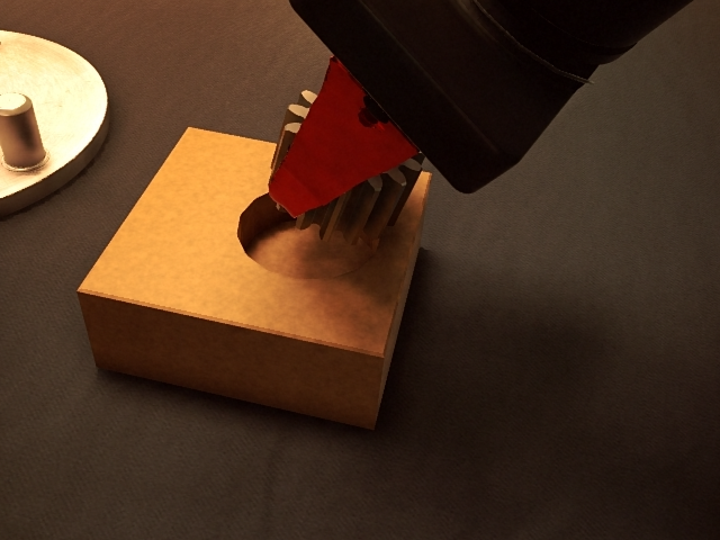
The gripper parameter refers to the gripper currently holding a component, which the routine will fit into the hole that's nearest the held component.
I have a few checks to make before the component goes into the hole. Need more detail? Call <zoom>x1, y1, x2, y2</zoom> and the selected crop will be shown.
<zoom>140, 80, 460, 400</zoom>
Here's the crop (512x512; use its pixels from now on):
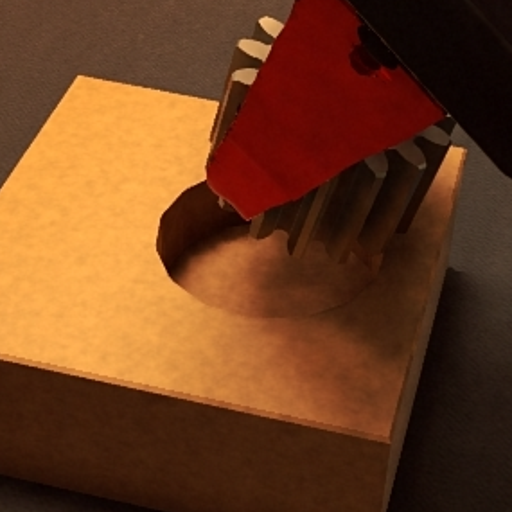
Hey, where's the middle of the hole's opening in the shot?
[271, 238]
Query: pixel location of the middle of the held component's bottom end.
[312, 178]
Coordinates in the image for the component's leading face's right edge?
[415, 199]
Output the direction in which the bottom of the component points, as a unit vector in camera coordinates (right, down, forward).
[-0.28, 0.58, 0.76]
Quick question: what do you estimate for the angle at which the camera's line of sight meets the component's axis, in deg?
45°
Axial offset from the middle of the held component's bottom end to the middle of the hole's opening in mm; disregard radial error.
8.1 mm
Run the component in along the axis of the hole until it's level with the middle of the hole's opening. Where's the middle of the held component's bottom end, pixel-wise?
[310, 209]
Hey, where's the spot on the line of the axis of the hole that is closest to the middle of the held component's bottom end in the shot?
[272, 206]
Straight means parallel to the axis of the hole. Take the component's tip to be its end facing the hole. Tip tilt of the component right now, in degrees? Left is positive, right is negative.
+12°
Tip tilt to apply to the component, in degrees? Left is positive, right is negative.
-12°
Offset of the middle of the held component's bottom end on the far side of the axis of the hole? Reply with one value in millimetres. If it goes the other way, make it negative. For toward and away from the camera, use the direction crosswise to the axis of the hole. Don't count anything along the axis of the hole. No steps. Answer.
9.0
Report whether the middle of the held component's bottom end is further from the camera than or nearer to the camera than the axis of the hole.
Further
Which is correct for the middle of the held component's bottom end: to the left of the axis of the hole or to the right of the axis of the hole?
Right
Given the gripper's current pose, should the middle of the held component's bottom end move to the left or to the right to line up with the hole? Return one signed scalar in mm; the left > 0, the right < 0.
7.4
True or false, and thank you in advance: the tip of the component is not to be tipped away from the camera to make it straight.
True
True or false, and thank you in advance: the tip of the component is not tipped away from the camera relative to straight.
False
